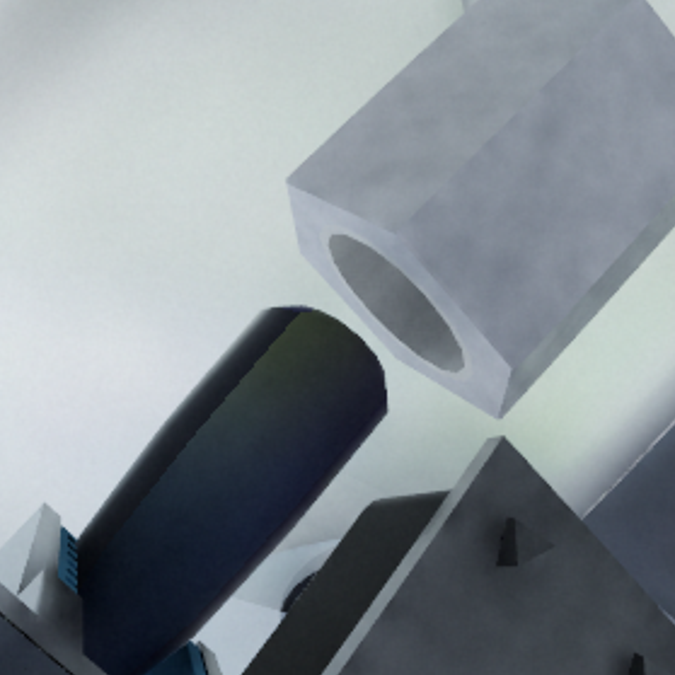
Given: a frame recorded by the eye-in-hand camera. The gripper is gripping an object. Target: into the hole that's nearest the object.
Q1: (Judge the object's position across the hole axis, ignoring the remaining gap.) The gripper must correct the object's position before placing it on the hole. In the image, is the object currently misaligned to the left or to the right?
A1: To the left
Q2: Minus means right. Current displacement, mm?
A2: 1.7 mm
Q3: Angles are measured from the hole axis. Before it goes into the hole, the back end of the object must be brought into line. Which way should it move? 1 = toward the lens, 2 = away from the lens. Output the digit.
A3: 2
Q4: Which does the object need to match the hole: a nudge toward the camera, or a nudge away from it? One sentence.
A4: It needs a nudge away from the camera.
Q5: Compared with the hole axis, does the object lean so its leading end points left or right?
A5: left
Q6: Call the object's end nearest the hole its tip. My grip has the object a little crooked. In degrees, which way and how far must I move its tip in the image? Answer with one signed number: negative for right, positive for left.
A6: -4°
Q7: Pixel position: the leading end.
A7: (338, 349)
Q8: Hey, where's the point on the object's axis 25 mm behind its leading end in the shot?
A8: (248, 459)
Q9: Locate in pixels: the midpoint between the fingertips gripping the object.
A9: (95, 618)
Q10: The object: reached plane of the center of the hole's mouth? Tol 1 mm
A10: no
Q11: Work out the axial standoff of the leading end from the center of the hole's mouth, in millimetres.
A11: 13.9
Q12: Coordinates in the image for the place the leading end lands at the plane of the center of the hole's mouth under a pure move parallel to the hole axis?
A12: (394, 292)
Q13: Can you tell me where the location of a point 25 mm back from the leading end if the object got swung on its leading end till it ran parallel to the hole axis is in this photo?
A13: (235, 456)
